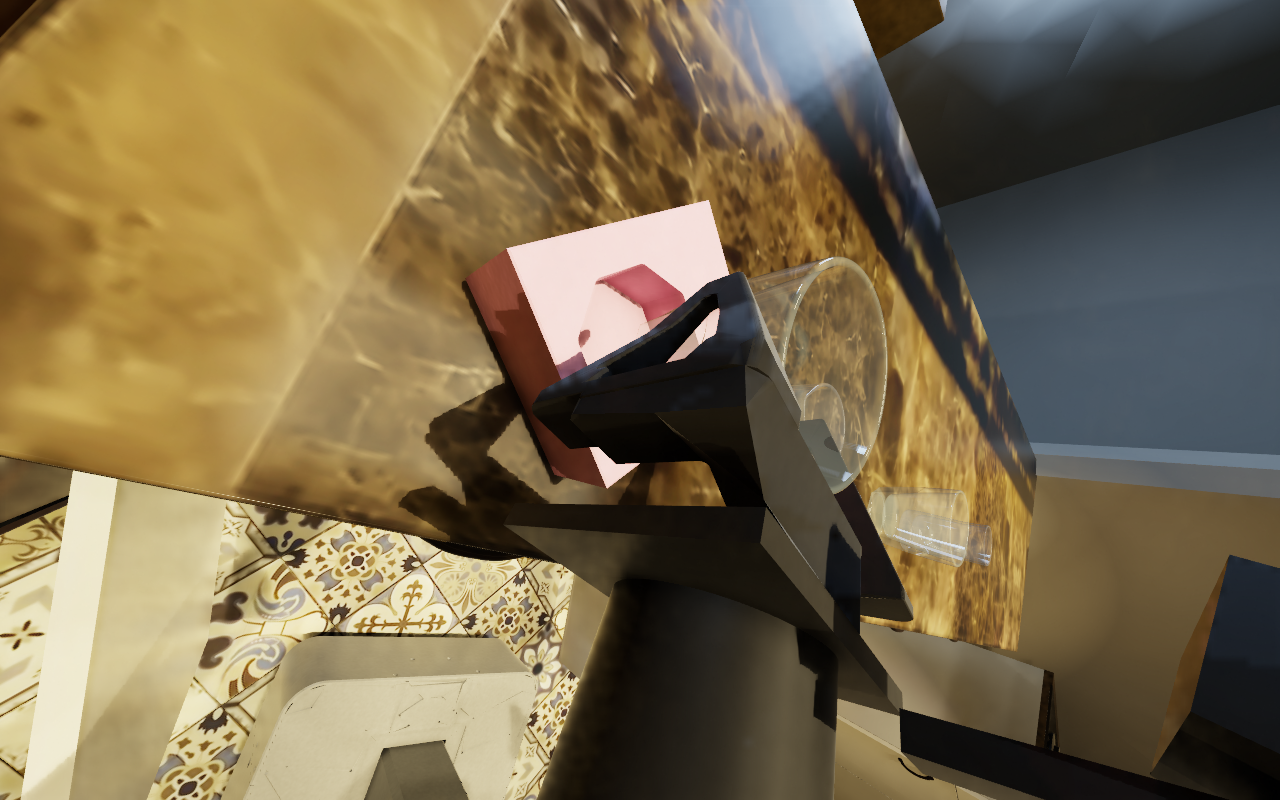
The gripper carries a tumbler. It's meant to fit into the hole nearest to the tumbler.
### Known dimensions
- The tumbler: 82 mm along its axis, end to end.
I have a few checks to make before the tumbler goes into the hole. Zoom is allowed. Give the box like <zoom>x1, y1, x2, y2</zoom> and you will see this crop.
<zoom>460, 140, 910, 590</zoom>
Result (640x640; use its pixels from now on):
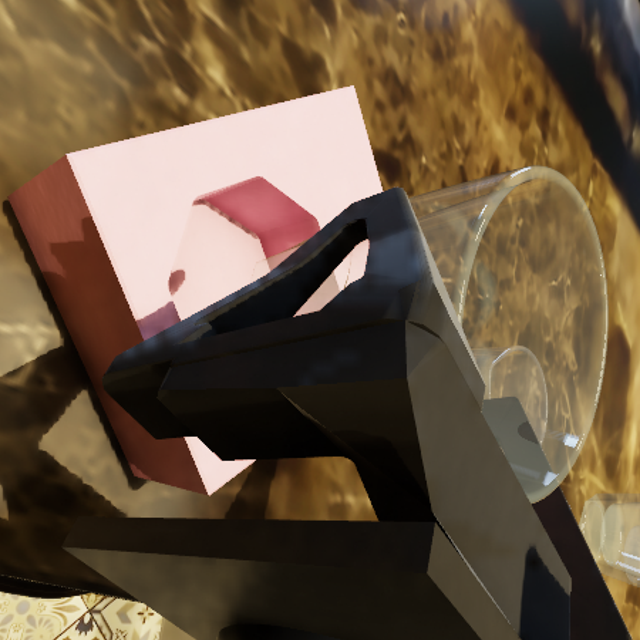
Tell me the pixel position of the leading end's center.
[302, 332]
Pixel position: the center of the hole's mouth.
[265, 290]
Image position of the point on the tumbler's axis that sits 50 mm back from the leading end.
[430, 336]
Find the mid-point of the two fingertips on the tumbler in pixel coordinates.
[444, 311]
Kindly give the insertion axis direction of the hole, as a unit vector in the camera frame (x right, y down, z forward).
[-0.65, 0.01, 0.76]
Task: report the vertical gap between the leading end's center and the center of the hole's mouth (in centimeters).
0.28 cm
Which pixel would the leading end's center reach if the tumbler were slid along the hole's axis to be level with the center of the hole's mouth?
[296, 333]
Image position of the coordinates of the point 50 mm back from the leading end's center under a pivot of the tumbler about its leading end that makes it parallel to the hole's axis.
[430, 322]
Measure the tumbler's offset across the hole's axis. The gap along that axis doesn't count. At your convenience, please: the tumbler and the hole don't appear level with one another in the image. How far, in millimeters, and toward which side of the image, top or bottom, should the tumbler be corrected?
Toward the top, 15.8 mm
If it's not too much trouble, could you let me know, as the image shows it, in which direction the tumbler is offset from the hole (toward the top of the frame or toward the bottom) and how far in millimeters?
Toward the bottom of the frame, 15.8 mm
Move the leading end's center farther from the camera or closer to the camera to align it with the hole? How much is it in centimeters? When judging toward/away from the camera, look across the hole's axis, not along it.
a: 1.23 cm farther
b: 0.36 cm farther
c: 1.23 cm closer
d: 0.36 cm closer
c
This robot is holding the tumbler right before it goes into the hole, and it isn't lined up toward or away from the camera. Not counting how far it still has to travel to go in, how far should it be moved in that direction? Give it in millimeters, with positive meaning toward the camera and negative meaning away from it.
+12.3 mm
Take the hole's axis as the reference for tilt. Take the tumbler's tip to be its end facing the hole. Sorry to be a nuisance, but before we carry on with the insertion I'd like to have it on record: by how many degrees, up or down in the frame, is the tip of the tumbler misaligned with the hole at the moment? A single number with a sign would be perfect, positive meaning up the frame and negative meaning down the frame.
+4°
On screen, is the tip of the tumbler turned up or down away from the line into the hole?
up
